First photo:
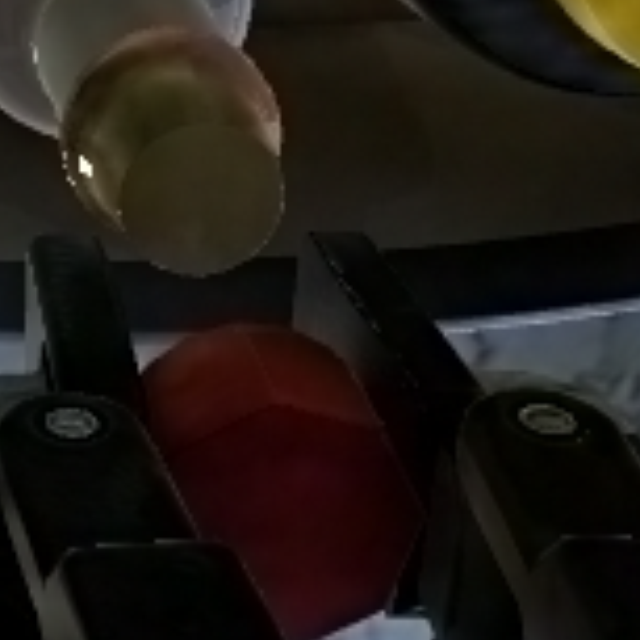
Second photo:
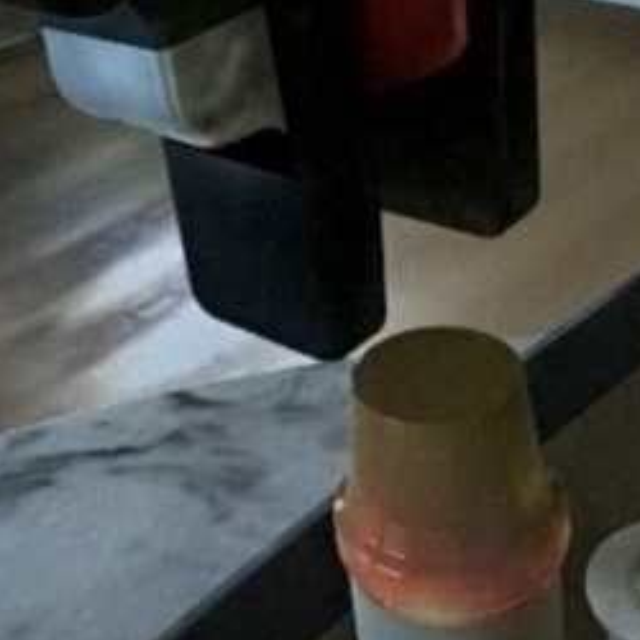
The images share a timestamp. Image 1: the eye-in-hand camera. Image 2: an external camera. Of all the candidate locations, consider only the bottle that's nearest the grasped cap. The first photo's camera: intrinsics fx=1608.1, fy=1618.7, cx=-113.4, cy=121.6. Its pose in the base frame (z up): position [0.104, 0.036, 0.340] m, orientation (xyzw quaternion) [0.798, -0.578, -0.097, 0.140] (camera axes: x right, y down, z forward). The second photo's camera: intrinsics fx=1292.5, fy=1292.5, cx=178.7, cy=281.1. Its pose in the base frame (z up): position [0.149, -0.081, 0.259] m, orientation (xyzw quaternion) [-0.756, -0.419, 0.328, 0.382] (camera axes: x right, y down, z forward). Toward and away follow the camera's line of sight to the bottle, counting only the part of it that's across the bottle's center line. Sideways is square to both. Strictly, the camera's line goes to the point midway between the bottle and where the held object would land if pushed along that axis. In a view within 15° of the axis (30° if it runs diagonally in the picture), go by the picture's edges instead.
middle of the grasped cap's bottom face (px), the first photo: (241, 441)
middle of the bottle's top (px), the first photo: (201, 200)
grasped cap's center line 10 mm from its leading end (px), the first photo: (267, 501)
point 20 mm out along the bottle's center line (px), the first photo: (241, 278)
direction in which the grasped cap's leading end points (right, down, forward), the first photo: [-0.01, -0.32, 0.95]
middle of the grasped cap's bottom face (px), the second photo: (345, 48)
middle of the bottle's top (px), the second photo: (435, 372)
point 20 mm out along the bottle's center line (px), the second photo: (419, 206)
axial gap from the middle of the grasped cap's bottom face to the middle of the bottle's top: 34 mm
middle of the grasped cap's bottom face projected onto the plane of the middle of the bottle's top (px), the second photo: (379, 336)
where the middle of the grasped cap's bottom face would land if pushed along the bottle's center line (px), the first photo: (175, 278)

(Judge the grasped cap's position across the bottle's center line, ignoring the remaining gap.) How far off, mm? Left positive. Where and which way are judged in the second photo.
6 mm

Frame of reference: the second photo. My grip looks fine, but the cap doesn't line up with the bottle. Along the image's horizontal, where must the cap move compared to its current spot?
To the right of it.

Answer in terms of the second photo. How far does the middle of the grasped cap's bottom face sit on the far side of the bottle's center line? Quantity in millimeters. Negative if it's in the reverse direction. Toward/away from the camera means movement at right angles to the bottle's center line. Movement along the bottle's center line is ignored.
8

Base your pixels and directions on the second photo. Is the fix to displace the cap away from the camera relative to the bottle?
No

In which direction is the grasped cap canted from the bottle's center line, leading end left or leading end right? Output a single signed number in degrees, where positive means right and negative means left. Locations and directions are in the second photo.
0
